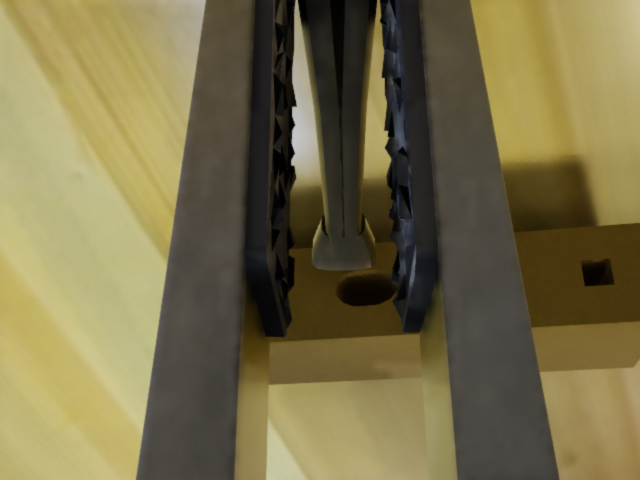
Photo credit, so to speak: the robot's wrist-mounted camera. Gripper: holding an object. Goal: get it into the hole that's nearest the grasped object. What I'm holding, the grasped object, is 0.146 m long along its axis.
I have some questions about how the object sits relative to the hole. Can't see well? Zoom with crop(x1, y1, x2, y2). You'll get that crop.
crop(170, 100, 470, 400)
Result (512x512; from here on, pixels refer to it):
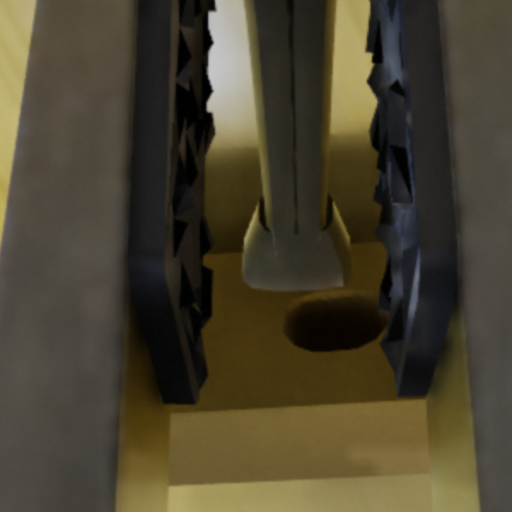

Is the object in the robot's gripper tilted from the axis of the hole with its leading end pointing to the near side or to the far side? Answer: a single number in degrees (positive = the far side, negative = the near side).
-9.7

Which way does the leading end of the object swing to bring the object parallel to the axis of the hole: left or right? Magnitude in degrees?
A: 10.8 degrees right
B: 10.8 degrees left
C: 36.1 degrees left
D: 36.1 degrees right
A

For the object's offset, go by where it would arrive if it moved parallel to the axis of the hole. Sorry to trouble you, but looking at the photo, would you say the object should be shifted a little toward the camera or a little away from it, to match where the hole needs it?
away

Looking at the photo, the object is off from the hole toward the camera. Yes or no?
Yes

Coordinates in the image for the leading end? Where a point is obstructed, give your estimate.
(297, 277)

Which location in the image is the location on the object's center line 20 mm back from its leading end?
(295, 168)

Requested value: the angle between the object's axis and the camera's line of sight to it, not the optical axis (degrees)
35.8 degrees

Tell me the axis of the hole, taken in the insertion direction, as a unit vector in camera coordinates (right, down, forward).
[0.17, 0.42, 0.89]

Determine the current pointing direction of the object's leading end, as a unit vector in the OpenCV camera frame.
[0.04, 0.61, 0.79]

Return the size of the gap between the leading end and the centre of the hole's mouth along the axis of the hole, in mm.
25.9 mm

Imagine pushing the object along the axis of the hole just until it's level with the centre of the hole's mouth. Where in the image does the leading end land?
(324, 351)
